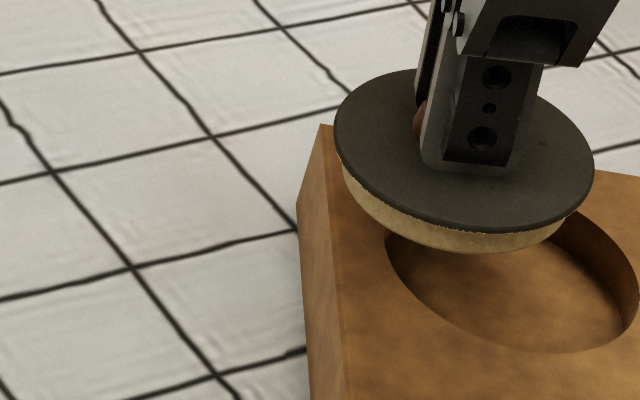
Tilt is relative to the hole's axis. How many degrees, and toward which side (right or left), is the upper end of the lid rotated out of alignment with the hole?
5° to the left

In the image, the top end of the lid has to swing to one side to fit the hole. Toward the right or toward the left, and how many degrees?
Toward the right, 5°

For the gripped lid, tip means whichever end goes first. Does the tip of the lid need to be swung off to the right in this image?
No.

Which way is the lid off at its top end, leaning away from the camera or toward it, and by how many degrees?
Toward the camera, 2°

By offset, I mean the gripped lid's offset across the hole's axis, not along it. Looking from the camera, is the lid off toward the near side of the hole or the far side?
Far side

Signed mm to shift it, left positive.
-18.6 mm
